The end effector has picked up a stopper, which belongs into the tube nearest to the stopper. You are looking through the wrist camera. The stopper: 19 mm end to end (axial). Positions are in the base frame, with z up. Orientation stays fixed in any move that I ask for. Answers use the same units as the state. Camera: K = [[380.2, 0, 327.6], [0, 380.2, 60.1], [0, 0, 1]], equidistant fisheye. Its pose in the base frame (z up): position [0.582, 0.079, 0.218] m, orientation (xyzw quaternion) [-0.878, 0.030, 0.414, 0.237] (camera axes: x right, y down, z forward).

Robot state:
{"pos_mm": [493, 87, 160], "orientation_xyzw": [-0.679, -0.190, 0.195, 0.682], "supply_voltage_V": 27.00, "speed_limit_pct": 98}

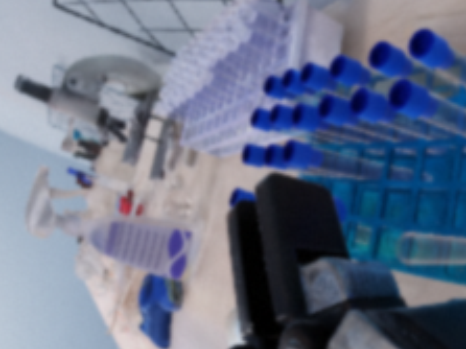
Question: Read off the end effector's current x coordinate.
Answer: 493 mm

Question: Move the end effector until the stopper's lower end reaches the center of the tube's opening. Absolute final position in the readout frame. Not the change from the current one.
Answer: [496, 78, 125]
